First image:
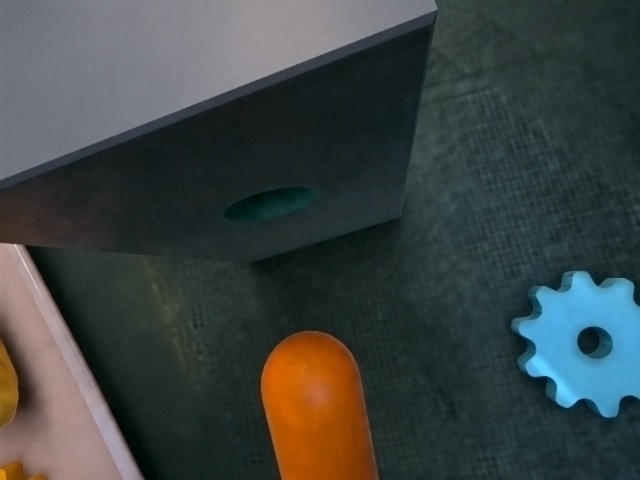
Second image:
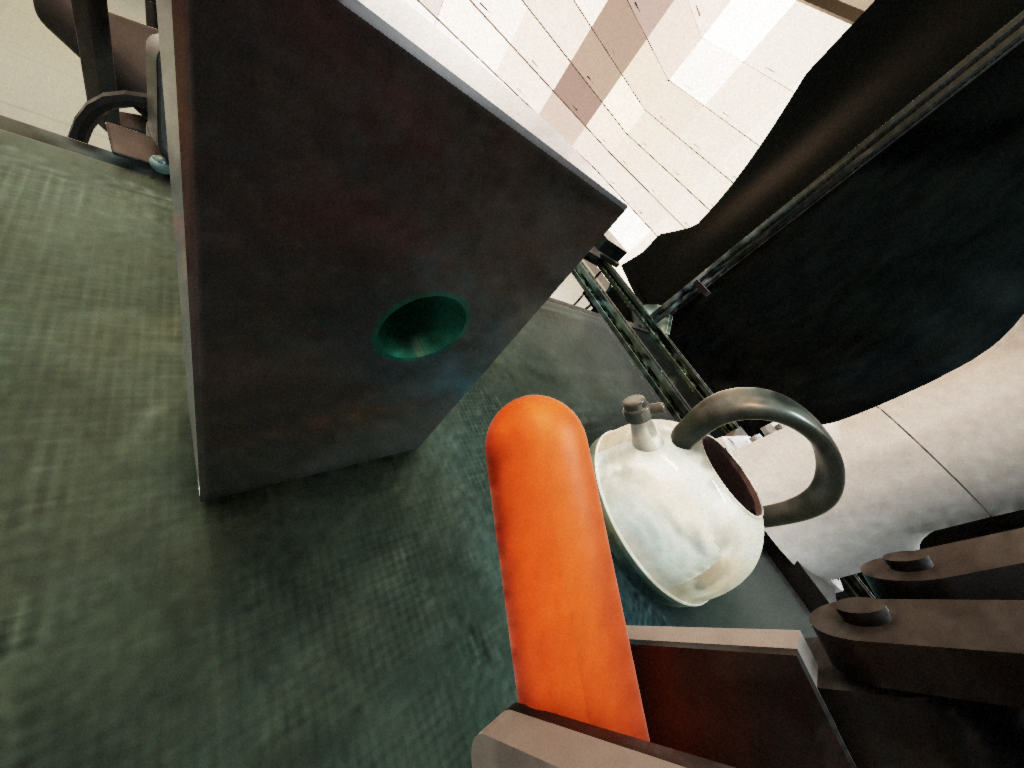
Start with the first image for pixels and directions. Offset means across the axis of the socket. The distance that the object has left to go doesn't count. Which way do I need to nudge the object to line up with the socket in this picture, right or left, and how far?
Right, 0.7 mm
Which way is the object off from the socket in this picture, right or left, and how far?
Left, 0.7 mm
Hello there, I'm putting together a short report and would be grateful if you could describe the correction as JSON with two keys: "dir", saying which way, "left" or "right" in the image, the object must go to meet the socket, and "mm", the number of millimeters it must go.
{"dir": "right", "mm": 0.7}
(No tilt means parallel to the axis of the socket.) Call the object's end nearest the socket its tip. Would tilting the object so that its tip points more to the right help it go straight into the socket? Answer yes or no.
no
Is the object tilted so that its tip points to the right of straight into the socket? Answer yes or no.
yes
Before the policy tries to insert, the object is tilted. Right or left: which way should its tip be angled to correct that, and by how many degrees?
Left, 3.0 degrees
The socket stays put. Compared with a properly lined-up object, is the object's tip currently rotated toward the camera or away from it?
The tip is rotated 20.2° toward the camera.
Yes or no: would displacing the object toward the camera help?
No
